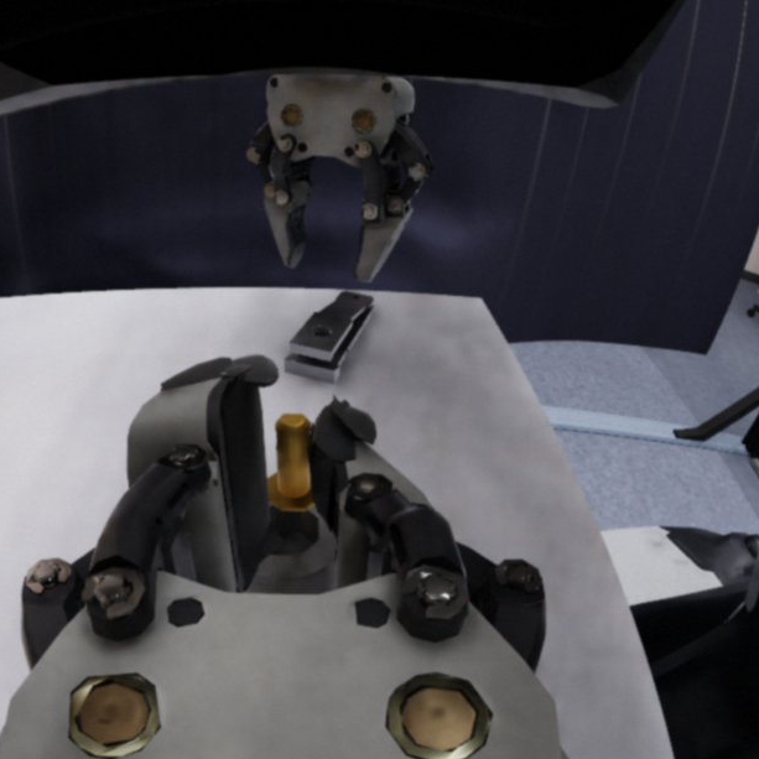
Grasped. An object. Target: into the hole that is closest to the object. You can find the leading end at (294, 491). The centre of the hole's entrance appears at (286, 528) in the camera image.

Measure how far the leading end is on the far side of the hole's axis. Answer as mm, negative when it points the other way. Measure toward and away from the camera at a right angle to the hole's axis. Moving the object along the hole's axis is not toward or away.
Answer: 0.2
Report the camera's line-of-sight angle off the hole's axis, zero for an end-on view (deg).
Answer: 36°
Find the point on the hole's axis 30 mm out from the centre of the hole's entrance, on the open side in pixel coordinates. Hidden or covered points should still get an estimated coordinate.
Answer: (285, 469)
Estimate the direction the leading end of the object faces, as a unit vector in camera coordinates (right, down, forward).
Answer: [-0.01, 0.79, 0.61]
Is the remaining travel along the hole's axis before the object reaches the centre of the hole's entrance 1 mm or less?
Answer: No
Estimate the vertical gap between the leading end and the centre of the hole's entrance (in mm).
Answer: 19.6 mm
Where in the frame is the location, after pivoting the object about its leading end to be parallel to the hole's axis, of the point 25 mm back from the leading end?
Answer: (294, 433)
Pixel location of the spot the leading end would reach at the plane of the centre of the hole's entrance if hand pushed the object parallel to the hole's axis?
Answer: (294, 527)
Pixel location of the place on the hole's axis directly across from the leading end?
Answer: (286, 491)
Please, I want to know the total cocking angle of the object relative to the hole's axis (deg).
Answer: 3°
